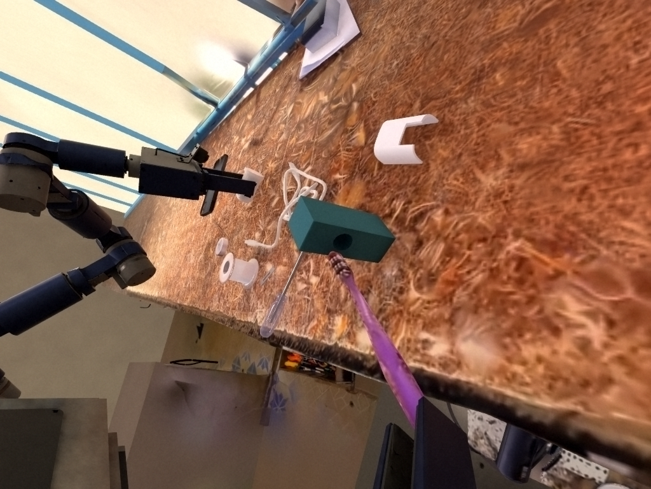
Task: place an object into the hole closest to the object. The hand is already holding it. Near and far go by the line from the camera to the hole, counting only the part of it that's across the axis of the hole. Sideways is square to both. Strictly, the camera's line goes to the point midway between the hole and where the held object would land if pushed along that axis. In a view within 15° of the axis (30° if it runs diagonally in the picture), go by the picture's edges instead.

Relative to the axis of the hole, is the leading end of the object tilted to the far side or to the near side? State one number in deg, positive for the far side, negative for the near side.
0

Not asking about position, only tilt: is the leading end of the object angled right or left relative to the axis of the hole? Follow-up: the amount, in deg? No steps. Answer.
left, 1°
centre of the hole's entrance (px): [342, 242]
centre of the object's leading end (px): [333, 254]
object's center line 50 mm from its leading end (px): [357, 297]
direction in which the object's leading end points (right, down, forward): [-0.33, -0.61, 0.72]
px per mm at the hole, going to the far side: 0.8
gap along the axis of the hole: 8 mm
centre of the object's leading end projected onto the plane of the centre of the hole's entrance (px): [329, 247]
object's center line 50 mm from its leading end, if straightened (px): [356, 298]
